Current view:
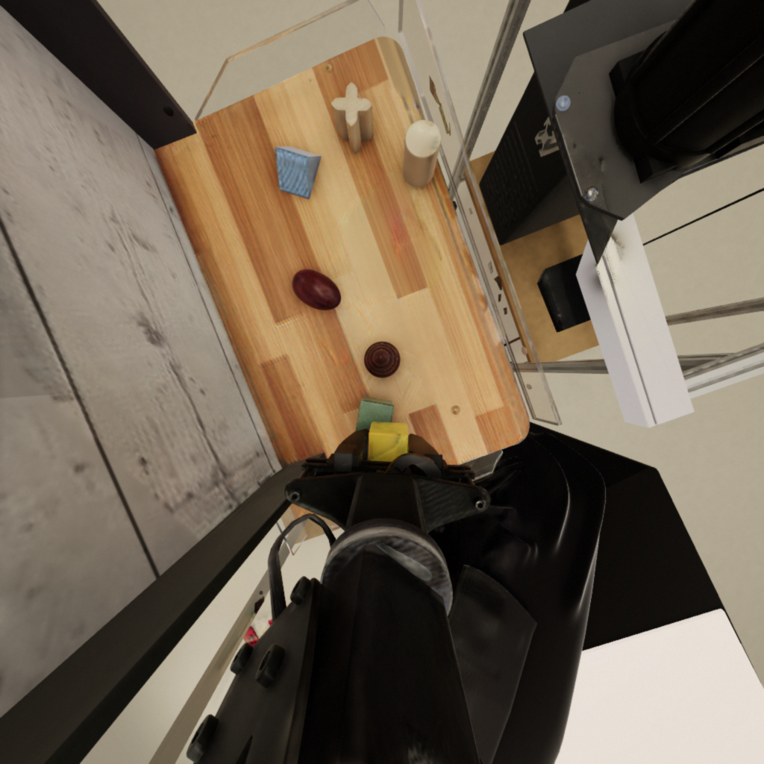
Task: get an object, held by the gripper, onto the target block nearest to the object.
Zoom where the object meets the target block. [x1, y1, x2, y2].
[330, 360, 480, 510]
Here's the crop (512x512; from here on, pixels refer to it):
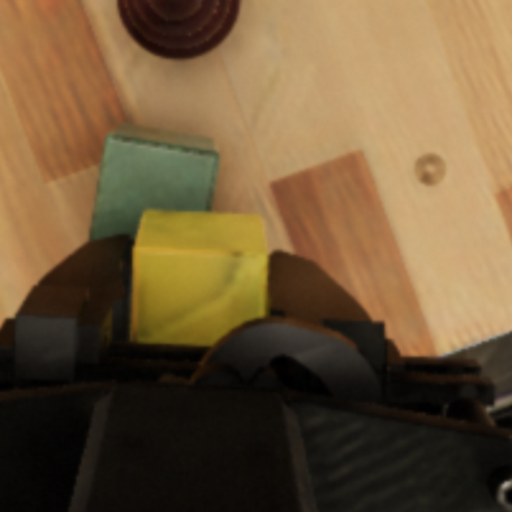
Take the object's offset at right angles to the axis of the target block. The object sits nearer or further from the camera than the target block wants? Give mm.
Nearer, 1.7 mm.
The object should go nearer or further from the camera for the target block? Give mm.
Further, 1.7 mm.
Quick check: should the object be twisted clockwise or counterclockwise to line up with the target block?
clockwise
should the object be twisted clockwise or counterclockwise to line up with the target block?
clockwise
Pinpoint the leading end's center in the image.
x=200, y=268
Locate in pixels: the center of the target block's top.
x=143, y=263
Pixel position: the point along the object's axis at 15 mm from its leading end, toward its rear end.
x=200, y=293
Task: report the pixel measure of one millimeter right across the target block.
4.0
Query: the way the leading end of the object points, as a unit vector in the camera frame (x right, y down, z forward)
[0.03, -0.11, 0.99]
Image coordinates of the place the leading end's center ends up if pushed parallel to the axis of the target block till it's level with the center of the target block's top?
x=200, y=263
